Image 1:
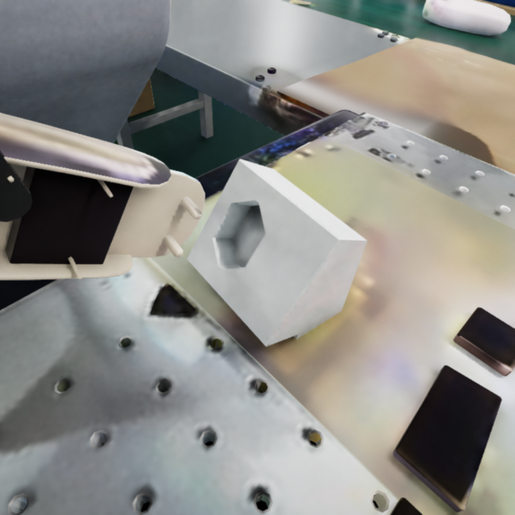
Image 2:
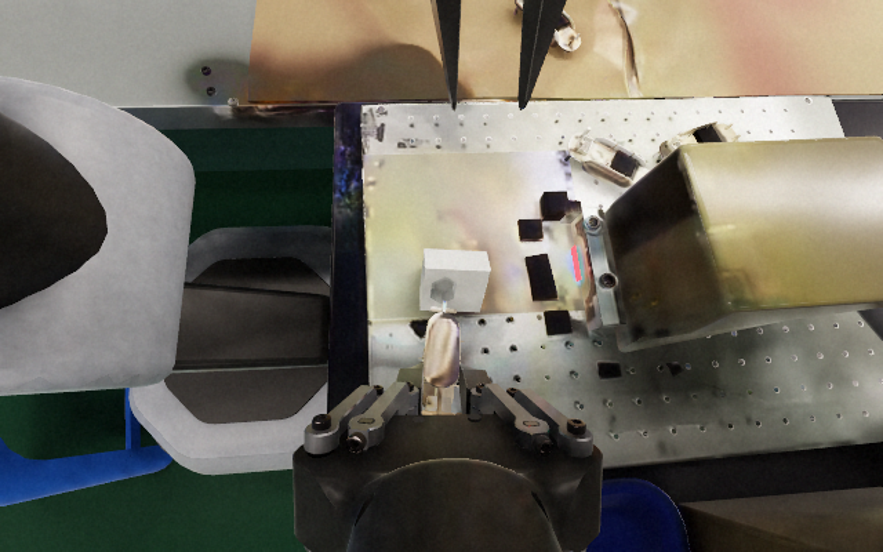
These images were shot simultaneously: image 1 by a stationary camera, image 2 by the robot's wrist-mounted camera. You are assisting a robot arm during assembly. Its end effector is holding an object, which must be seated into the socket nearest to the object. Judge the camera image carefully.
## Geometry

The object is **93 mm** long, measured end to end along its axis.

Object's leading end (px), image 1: (197, 221)
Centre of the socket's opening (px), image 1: (237, 235)
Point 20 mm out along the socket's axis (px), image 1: (197, 234)
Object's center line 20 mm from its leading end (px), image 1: (139, 214)
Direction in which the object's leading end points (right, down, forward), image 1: [0.66, 0.02, 0.75]
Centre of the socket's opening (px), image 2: (443, 290)
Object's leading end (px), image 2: (442, 307)
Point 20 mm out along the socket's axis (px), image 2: (445, 310)
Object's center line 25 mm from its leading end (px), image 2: (441, 335)
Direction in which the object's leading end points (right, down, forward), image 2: [0.04, -0.68, 0.73]
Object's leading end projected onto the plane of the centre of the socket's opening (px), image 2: (441, 287)
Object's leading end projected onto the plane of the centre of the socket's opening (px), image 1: (238, 224)
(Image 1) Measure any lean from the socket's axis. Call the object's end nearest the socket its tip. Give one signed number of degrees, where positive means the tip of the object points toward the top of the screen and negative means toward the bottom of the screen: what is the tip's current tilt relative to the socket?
-2.3
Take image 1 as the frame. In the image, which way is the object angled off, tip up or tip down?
Tip down
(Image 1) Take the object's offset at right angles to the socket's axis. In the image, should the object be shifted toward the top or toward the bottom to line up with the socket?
Toward the bottom
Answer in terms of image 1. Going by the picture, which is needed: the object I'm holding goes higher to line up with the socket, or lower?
lower
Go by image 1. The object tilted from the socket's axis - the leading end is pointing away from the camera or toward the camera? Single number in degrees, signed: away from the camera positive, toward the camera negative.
-5.3
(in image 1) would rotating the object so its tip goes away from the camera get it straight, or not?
yes
